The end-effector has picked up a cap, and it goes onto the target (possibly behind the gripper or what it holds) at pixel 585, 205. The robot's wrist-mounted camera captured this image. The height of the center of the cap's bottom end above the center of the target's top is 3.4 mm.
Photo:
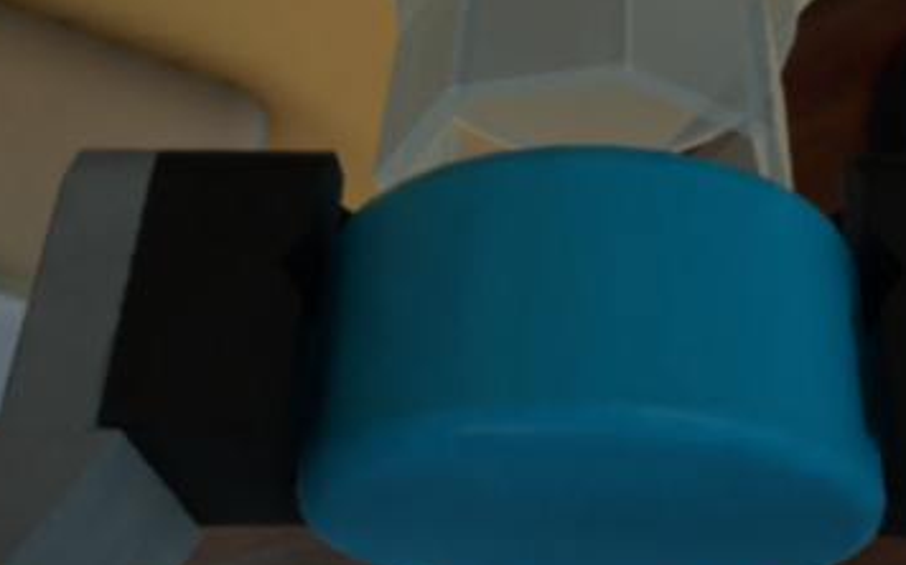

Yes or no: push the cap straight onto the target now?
No. Swing the cap's back end 7.1° nearer to the camera, pivoting on its leading end. Shift the cap 2 mm nearer to the camera. Then push it straight on.
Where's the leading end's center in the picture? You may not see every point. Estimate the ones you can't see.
[589, 274]
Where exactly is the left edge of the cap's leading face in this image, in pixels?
[329, 268]
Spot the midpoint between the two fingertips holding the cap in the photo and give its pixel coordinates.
[589, 181]
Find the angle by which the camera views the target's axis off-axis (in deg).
53.5°
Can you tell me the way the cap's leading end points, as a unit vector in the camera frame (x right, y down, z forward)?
[0.03, -0.80, 0.60]
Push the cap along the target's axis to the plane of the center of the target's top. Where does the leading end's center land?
[591, 227]
